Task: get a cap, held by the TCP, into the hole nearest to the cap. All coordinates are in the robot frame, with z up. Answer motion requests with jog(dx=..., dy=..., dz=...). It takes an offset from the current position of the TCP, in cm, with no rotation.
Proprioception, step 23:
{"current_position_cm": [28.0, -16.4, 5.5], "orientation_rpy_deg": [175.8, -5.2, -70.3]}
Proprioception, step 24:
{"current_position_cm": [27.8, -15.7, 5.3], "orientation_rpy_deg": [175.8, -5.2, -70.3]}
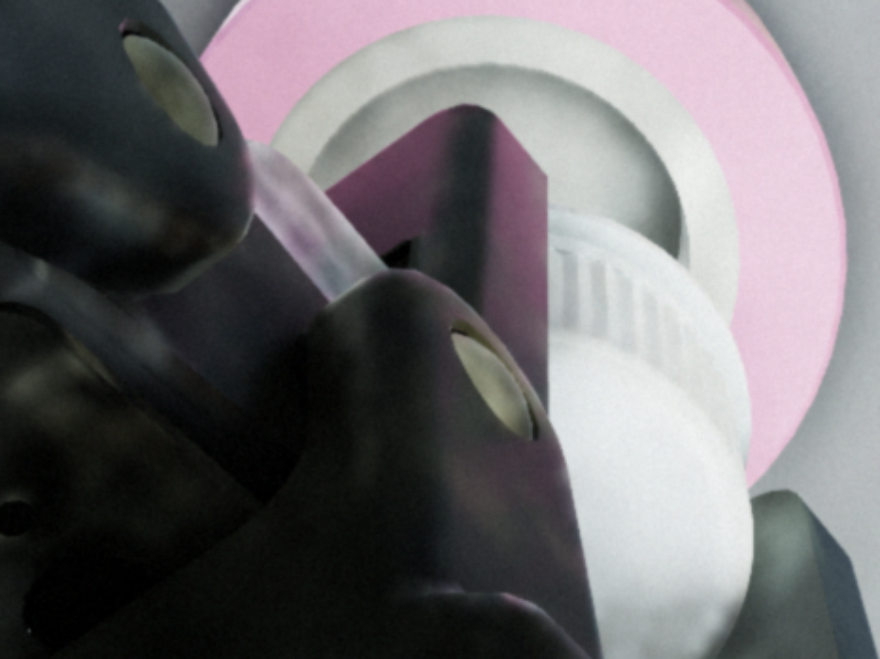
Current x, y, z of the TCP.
[27.8, -15.7, 5.3]

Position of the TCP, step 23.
[28.0, -16.4, 5.5]

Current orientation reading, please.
[175.8, -5.2, -70.3]
